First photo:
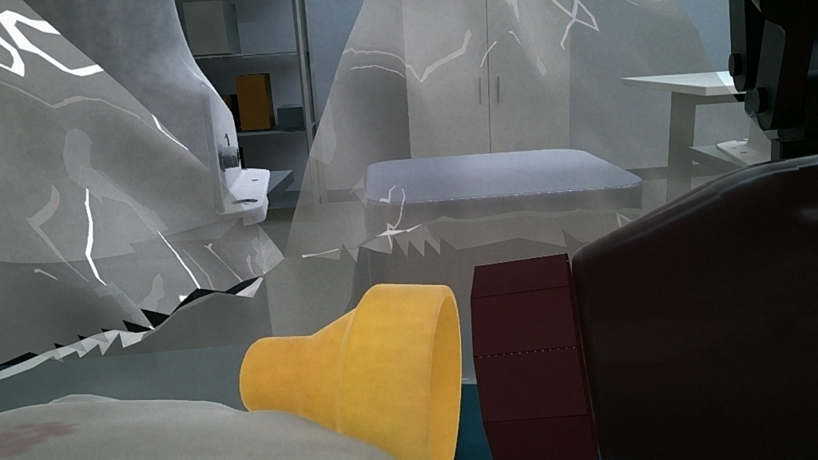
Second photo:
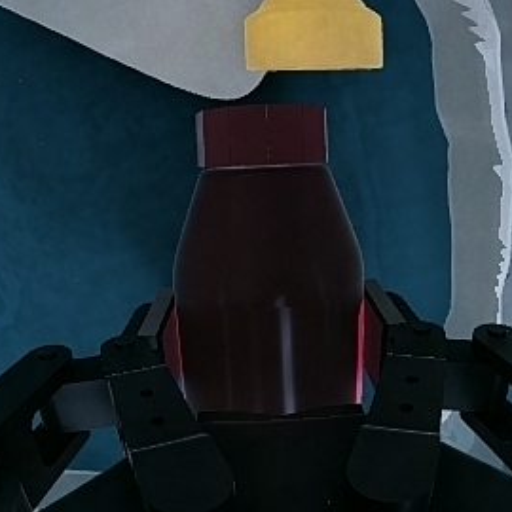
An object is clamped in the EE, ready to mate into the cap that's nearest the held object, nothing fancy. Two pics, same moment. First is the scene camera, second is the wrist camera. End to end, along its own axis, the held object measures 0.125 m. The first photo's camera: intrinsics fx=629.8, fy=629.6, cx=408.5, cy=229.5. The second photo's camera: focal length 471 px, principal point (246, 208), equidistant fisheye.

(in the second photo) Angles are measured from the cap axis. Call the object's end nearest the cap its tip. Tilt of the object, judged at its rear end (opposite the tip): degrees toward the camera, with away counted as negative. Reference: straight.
9°

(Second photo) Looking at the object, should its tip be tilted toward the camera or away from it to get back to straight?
toward

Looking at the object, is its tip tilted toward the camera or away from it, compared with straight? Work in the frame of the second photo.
away

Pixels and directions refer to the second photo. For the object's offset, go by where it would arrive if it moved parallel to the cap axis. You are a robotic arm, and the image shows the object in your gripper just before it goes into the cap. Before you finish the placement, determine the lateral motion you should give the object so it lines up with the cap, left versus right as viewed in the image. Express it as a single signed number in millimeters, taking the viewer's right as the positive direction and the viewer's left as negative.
+16.4 mm

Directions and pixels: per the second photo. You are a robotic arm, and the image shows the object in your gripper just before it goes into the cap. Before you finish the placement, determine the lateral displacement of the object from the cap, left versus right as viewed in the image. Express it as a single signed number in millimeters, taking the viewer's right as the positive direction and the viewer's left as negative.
-16.4 mm

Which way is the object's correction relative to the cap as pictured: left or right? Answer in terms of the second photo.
Right

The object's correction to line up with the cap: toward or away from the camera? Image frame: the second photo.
Away

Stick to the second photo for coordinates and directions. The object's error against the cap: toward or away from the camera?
Toward

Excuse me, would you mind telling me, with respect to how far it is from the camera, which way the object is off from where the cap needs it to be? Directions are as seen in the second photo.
Too near the camera
